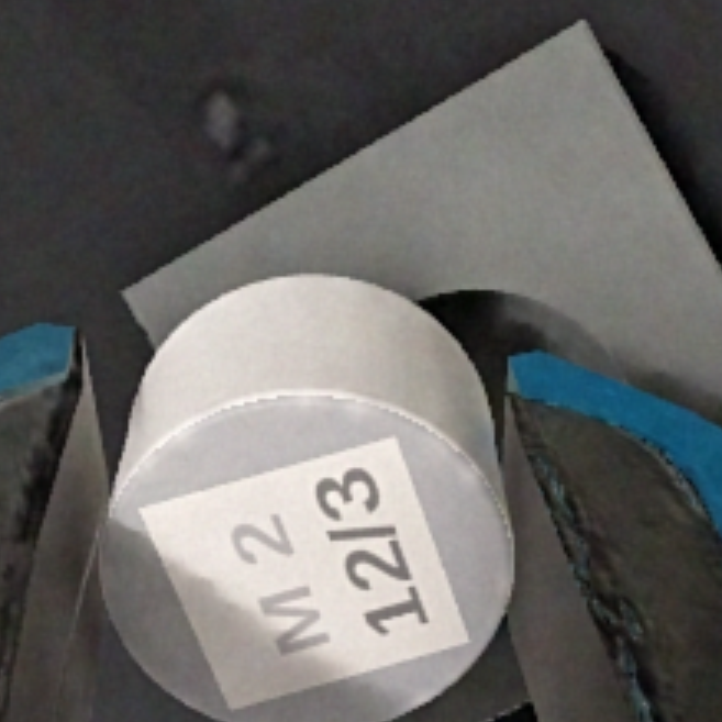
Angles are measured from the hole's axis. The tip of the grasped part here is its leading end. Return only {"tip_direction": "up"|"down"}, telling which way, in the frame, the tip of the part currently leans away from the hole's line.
{"tip_direction": "up"}

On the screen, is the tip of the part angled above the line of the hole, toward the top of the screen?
Yes

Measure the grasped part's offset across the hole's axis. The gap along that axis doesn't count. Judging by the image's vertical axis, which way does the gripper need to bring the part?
Down

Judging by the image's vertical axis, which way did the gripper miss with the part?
Up

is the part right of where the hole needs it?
no

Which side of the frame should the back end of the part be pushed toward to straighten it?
Left

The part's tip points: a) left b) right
a
